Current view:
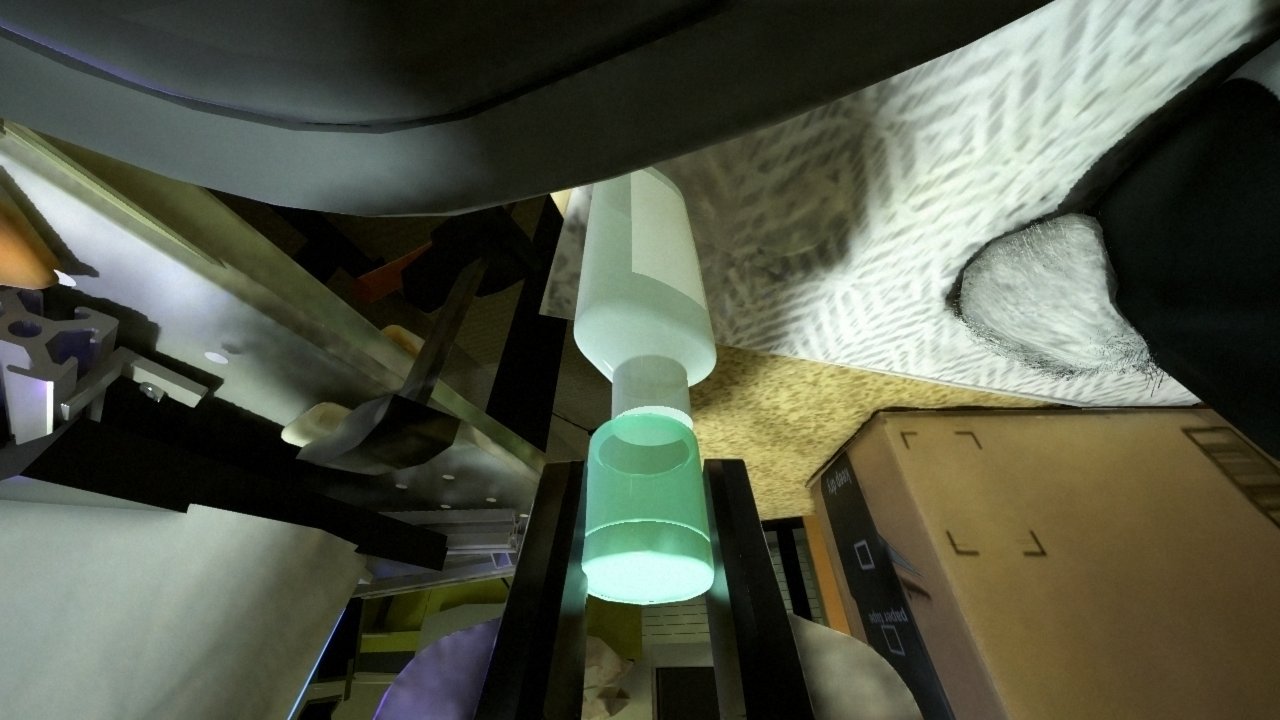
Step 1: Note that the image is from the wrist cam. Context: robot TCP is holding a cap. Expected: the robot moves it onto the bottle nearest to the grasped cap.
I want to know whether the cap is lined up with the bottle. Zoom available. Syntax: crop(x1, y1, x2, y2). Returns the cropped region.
crop(490, 330, 790, 630)
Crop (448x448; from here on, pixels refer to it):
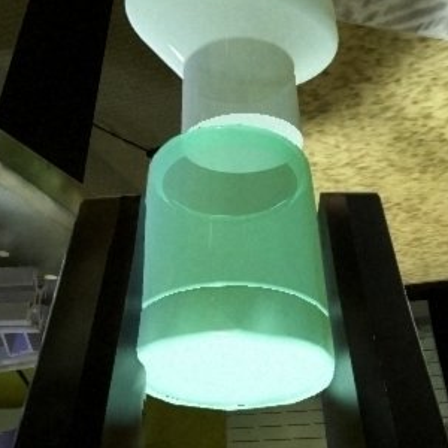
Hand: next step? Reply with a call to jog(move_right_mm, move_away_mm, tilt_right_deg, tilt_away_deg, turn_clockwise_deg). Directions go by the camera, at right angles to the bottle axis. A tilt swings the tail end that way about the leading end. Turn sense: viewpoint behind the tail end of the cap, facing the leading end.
jog(1.9, -0.3, 1, 10, 0)
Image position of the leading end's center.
(229, 175)
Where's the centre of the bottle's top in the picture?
(241, 145)
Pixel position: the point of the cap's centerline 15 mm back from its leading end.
(230, 280)
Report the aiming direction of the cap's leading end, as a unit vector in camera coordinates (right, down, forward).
[0.00, -0.66, 0.75]
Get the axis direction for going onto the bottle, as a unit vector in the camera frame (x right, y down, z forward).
[-0.02, -0.78, 0.63]
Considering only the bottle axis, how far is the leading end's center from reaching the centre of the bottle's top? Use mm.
4.4 mm
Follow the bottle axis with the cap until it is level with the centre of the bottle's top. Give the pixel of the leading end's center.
(228, 147)
